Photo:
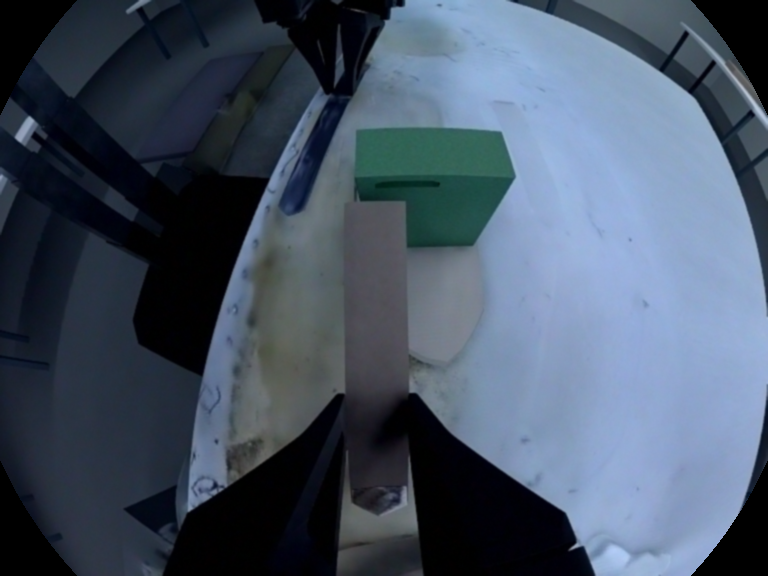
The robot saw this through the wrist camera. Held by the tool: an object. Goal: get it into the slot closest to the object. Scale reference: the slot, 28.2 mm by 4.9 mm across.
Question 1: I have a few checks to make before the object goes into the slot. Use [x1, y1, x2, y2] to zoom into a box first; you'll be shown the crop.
[200, 70, 550, 420]
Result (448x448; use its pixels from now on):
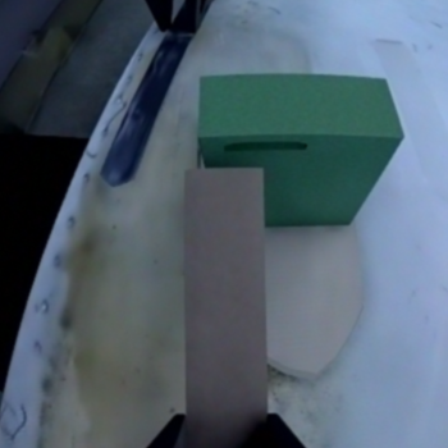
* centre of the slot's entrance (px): (265, 145)
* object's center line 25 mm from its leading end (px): (224, 244)
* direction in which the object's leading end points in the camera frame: [-0.02, -0.99, 0.11]
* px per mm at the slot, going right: 3.0
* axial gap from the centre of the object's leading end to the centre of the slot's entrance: 9.1 mm
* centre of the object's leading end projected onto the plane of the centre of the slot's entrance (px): (223, 146)
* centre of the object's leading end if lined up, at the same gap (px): (267, 168)
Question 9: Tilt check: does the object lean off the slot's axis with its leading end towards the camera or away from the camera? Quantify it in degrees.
9° towards
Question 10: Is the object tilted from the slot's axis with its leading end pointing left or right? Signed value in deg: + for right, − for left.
1
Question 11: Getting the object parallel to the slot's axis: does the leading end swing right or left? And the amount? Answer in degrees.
1° left
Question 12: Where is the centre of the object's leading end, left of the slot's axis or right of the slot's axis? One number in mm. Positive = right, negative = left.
-14.0
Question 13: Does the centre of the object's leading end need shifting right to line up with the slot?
yes
